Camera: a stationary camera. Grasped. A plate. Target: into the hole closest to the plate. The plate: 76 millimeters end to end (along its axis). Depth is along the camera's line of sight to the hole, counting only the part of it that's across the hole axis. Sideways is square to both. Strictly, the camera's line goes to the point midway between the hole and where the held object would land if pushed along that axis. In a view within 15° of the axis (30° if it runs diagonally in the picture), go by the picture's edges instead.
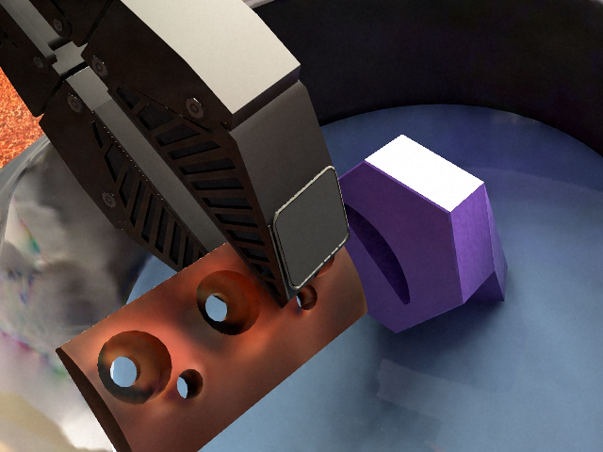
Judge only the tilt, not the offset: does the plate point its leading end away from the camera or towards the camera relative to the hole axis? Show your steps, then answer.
If it were straight, the plate would be seen about 45° from end-on
It's seen about 50° from end-on
Its back end leans 50 - 45 = 5° away from the camera, so its leading end points towards the camera
Final answer: towards
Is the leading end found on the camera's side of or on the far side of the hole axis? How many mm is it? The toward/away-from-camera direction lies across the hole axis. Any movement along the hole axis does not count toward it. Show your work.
Leading end at [337, 251], hole at [380, 251]
Gap along the axis ≈ 31.3 mm
Pushed straight in, it lands at [397, 204]
Its miss has a component of 43.4 px towards the camera
Scale that way ≈ 2.58 px/mm
Offset = 43.4 / 2.58 = 16.8 mm
Final answer: camera's side, 16.8 mm
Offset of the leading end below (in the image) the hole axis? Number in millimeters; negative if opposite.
-7.5
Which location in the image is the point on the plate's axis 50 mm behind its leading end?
[196, 350]
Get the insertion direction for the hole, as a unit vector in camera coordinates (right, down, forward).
[0.58, -0.41, 0.70]
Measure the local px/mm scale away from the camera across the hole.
2.5
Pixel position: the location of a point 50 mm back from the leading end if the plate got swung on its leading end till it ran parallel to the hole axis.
[210, 351]
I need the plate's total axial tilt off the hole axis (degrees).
6 deg
